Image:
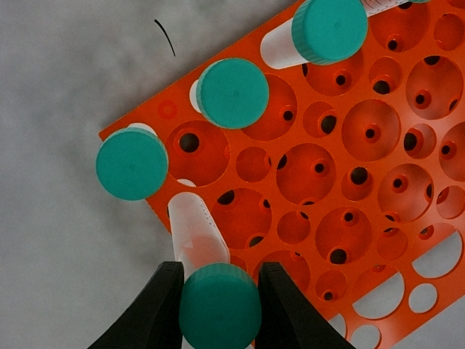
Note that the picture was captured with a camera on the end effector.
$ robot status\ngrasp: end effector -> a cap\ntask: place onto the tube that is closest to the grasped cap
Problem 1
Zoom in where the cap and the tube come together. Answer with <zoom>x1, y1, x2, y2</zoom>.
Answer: <zoom>140, 189, 300, 349</zoom>
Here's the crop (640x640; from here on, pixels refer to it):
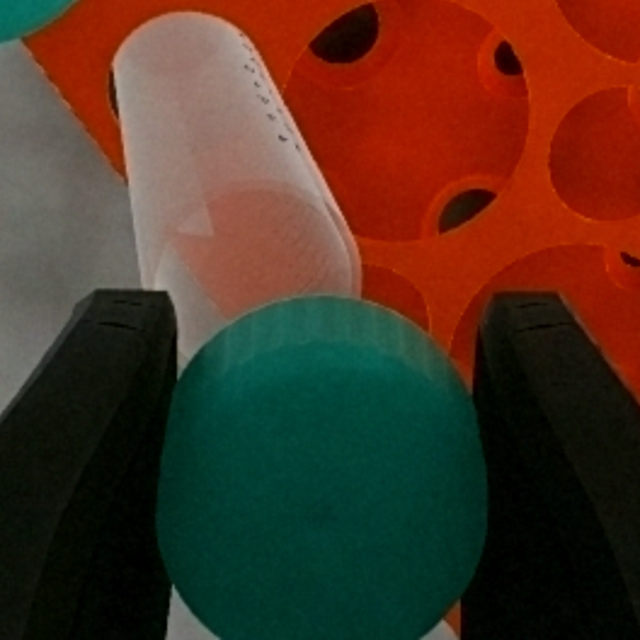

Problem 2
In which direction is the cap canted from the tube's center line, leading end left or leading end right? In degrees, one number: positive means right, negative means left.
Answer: 5

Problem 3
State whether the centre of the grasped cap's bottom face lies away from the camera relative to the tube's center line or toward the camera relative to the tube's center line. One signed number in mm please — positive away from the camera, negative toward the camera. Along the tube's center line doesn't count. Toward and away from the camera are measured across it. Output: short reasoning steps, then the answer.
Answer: Leading end at x=320, y=452, tube at x=254, y=285
Gap along the axis ≈ 20.1 mm
Pushed straight on, it lands at x=284, y=332
Its miss has a component of 54.2 px away from the camera
Scale that way ≈ 12.2 px/mm
Offset = 54.2 / 12.2 = 4.4 mm
Answer: 4.4

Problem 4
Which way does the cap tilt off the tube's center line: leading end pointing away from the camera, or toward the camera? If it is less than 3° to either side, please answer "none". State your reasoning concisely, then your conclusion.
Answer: If it were straight, the cap would be seen about 28° from end-on
It's seen about 19° from end-on
Its rear end leans 28 - 19 = 9° toward the camera, so its leading end points away from the camera
Answer: away
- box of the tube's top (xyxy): [144, 179, 362, 389]
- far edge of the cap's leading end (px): x=361, y=605
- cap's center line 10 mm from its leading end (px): x=322, y=509
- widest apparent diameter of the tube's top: 223 px
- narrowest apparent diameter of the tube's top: 203 px
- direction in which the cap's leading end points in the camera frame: [-0.04, -0.04, 1.00]
